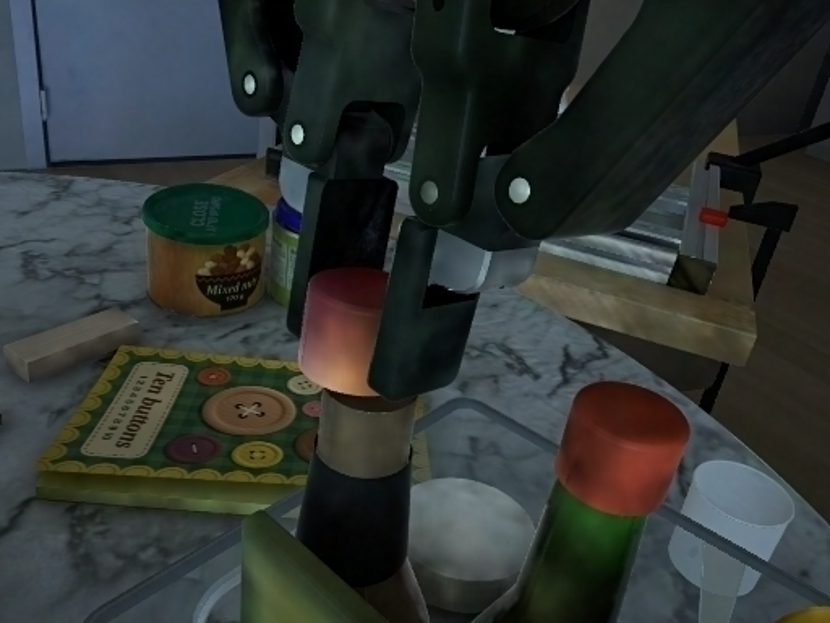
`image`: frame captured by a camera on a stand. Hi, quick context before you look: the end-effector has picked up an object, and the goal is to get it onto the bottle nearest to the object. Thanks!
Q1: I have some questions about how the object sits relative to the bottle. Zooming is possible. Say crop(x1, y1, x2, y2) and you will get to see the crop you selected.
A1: crop(260, 260, 470, 470)
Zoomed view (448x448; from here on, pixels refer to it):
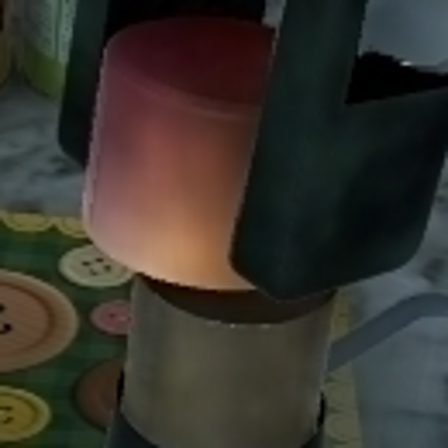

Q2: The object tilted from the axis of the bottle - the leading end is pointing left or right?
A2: left

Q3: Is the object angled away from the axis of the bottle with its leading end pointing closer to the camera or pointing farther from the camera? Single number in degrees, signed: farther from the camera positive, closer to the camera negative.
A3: -5

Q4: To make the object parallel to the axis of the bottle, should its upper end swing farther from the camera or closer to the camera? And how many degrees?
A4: 5° closer

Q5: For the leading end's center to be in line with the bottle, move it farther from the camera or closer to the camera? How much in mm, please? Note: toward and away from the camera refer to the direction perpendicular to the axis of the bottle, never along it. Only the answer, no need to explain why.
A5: 1 mm closer

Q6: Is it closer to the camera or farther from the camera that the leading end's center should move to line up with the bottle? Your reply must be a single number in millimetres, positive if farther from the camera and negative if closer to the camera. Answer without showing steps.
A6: -1

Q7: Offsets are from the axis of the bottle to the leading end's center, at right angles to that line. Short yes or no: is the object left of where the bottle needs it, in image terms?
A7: Yes

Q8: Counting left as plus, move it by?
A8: -4 mm

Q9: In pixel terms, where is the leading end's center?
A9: (204, 230)

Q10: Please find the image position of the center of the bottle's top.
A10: (238, 263)

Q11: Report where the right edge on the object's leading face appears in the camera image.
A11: (324, 249)

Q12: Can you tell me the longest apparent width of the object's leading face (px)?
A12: 245

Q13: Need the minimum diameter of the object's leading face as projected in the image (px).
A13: 111

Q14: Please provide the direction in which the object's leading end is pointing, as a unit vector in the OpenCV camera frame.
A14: [-0.18, 0.91, 0.38]

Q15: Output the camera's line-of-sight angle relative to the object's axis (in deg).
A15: 63

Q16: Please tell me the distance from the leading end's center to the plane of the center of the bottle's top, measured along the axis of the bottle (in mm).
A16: 3

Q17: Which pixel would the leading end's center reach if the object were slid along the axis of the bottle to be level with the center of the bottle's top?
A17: (201, 252)
